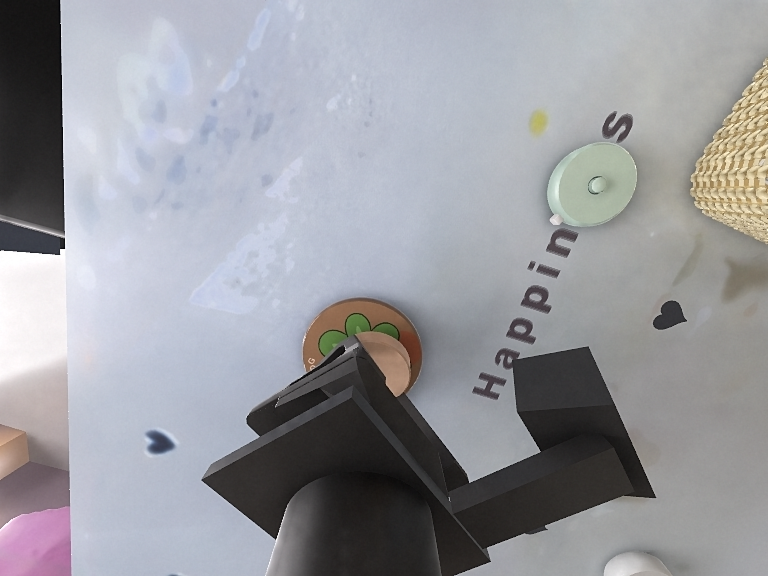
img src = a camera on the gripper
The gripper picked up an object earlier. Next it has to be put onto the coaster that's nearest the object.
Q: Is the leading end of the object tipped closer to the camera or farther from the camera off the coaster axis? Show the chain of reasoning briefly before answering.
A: If it were straight, the object would be seen about 31° from end-on
It's seen about 38° from end-on
Its rear end leans 38 - 31 = 7° farther from the camera, so its leading end points closer to the camera
Answer: closer
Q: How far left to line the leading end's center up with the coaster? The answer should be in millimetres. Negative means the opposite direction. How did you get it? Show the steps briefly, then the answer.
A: Leading end at [373, 362], coaster at [361, 358]
Gap along the axis ≈ 5.8 mm
Pushed straight on, it lands at [373, 358]
Its miss has a component of 12.1 px right
Scale that way ≈ 1.25 px/mm
Offset = 12.1 / 1.25 = 9.7 mm
Answer: 9.7
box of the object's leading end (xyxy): [337, 330, 409, 391]
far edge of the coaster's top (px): [351, 408]
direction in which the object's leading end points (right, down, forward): [0.07, -0.35, 0.93]
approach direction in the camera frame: [0.05, -0.24, 0.97]
